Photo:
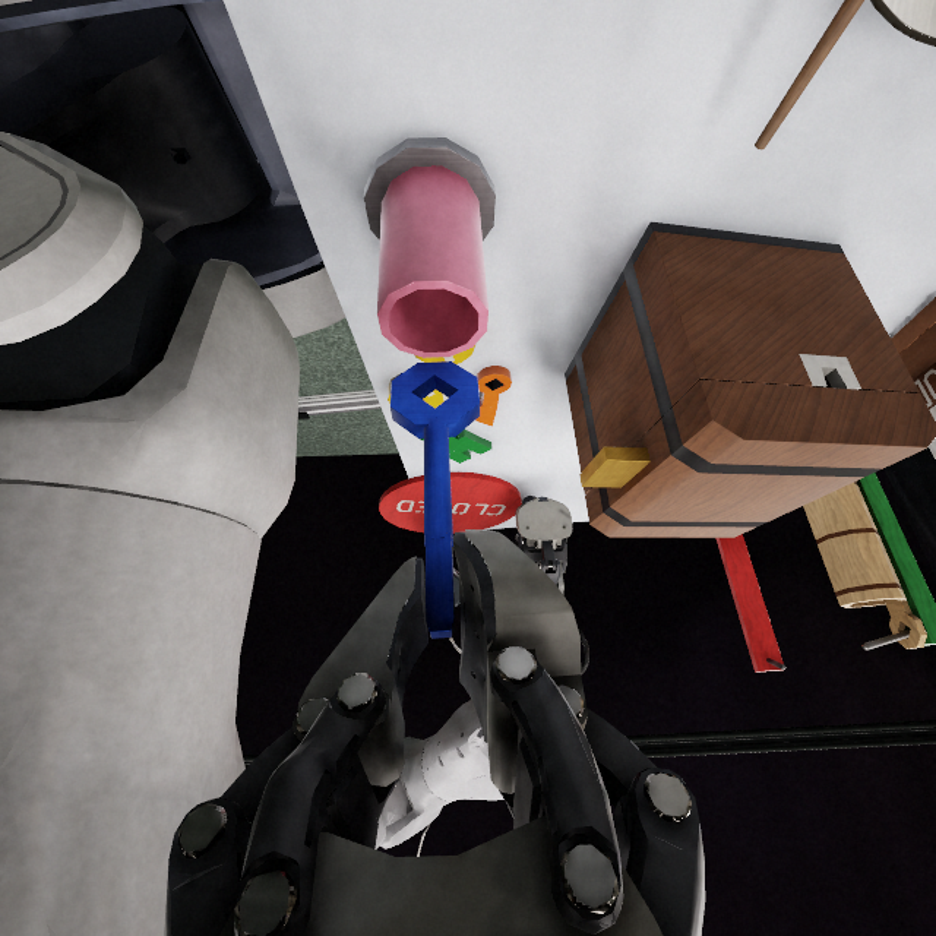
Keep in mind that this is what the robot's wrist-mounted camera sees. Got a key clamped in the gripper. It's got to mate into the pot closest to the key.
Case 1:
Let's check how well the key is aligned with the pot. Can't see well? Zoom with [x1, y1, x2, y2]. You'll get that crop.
[120, 140, 620, 640]
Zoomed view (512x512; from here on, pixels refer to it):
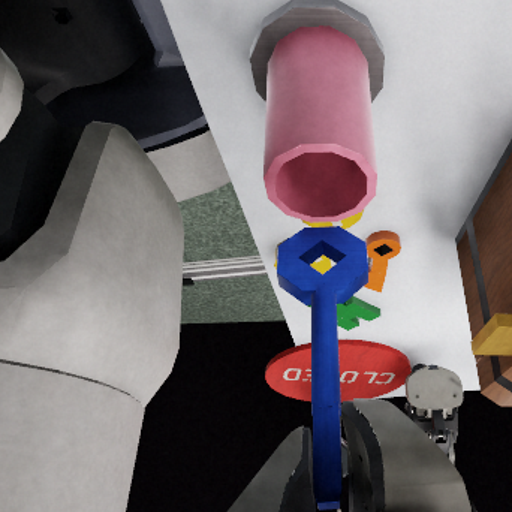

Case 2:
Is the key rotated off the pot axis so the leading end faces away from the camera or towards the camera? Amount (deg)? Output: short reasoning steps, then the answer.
If it were straight, the key would be seen about 53° from end-on
It's seen about 42° from end-on
Its back end leans 53 - 42 = 11° towards the camera, so its leading end points away from the camera
Answer: away, 11°

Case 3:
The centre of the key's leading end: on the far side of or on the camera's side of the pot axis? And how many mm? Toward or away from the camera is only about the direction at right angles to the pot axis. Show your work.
Leading end at (322, 234), pot at (321, 187)
Gap along the axis ≈ 20.9 mm
Pushed straight in, it lands at (321, 193)
Its miss has a component of 6.7 px away from the camera
Scale that way ≈ 1.67 px/mm
Offset = 6.7 / 1.67 = 4.0 mm
Answer: far side, 4.0 mm
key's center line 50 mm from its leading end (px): (324, 332)
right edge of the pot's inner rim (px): (368, 186)
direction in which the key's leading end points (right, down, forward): [-0.06, -0.80, 0.60]
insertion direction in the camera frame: [-0.05, -0.90, 0.43]
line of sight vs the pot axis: 48°
